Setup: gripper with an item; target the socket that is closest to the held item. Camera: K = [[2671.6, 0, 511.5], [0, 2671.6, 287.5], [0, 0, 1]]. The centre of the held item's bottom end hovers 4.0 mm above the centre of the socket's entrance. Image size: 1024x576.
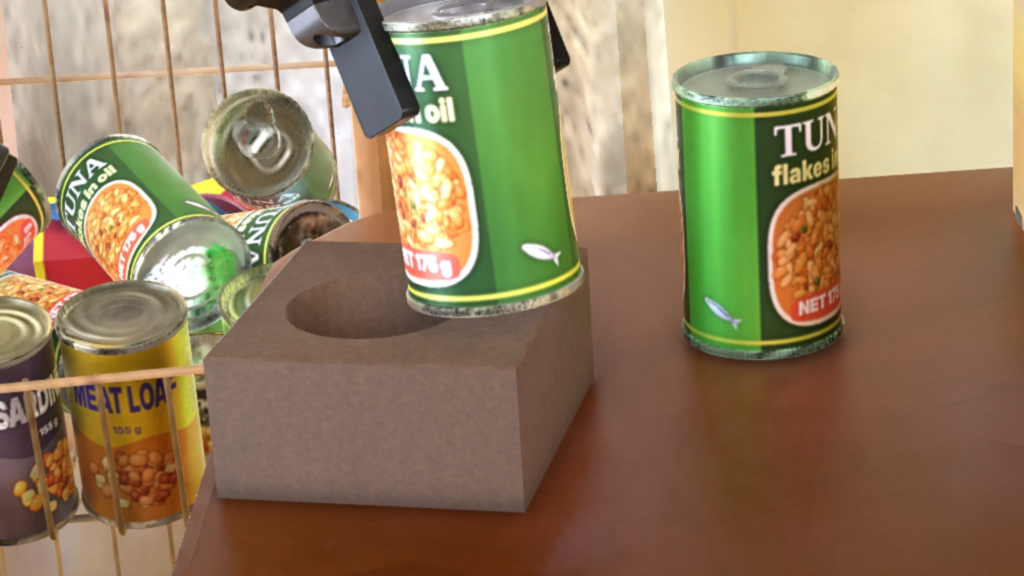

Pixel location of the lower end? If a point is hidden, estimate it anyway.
x=496, y=289
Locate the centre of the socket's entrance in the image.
x=375, y=304
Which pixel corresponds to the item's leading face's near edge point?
x=499, y=315
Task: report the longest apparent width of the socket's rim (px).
181 px
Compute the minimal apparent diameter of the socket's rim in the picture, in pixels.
64 px
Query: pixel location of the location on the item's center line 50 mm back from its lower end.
x=473, y=127
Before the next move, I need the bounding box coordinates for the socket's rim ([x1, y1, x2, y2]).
[284, 272, 465, 339]
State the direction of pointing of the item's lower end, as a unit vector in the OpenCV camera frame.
[0.13, 0.95, 0.28]
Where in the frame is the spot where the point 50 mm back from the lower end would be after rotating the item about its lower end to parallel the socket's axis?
x=485, y=130
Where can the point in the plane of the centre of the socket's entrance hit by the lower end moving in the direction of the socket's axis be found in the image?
x=496, y=302
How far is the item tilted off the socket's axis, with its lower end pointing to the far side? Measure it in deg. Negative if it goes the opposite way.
-4
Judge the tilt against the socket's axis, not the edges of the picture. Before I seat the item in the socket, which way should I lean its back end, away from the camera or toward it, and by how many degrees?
Toward the camera, by 4 degrees.
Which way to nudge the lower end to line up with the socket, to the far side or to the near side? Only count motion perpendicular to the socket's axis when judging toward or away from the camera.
far side
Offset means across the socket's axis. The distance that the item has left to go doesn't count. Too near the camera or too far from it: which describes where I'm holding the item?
Too near the camera.
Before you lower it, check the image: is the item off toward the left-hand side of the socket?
No
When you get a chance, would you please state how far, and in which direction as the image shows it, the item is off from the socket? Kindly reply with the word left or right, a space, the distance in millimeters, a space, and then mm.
right 36 mm
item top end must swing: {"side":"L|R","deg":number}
{"side":"R","deg":4}
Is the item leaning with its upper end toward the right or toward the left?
Its upper end is leaning toward the left.
